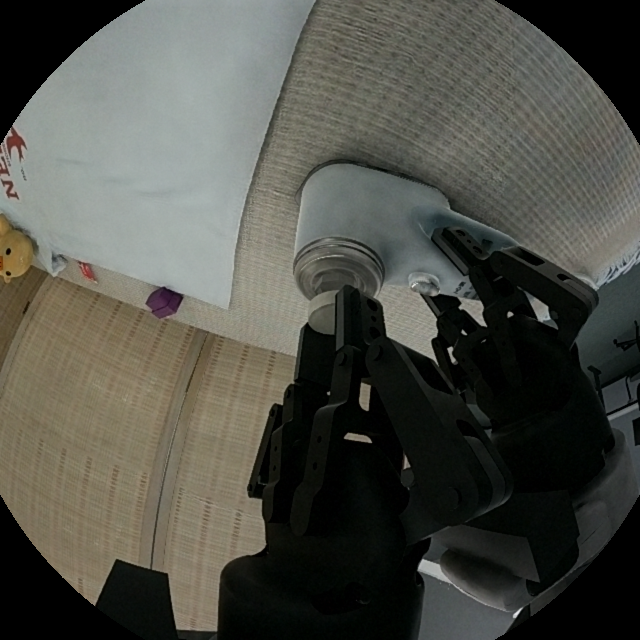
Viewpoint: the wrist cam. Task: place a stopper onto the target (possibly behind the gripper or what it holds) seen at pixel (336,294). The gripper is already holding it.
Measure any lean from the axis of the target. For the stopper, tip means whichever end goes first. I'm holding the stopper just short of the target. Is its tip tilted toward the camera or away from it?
Away from the camera.
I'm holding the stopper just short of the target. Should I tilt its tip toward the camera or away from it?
Toward the camera.
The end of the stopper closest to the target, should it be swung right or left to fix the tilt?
It should be swung right.
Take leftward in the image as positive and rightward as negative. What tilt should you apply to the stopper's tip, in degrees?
-11.3°
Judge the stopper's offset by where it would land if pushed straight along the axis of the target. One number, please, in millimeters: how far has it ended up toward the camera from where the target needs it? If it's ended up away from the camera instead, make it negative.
-3 mm
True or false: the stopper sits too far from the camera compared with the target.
True
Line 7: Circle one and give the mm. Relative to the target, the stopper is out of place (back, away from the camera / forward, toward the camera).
Back, away from the camera, 3 mm
